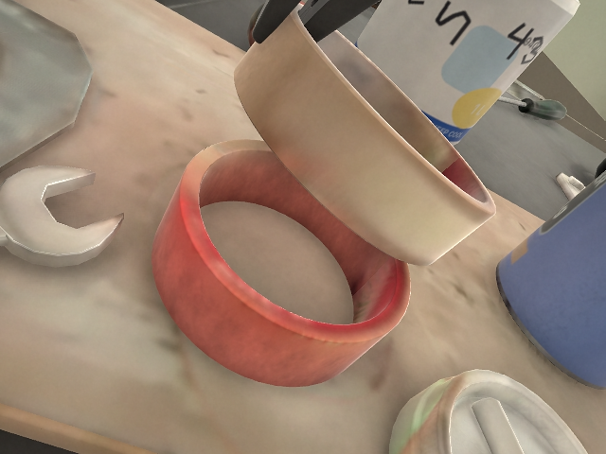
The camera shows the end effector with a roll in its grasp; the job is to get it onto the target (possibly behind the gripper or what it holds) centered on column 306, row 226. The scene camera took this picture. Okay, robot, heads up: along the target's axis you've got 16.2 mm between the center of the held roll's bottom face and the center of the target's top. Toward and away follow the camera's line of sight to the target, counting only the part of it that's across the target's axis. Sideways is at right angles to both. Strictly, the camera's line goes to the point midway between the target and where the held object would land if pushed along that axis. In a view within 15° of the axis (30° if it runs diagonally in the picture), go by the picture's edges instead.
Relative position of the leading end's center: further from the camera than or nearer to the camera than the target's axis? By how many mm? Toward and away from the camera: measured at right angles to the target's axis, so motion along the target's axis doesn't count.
18 mm further

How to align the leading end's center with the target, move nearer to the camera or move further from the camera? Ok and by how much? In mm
18 mm nearer

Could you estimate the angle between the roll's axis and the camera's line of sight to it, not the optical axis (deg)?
75

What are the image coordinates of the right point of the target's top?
(410, 303)

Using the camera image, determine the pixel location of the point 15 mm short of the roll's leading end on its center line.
(376, 124)

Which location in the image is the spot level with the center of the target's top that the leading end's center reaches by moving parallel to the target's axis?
(316, 194)

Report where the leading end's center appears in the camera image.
(342, 159)

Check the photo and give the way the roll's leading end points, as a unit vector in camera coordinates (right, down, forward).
[-0.65, 0.63, 0.41]

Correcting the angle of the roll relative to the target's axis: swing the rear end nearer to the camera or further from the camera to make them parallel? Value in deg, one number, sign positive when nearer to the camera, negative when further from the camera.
12

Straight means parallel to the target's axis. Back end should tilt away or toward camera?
toward
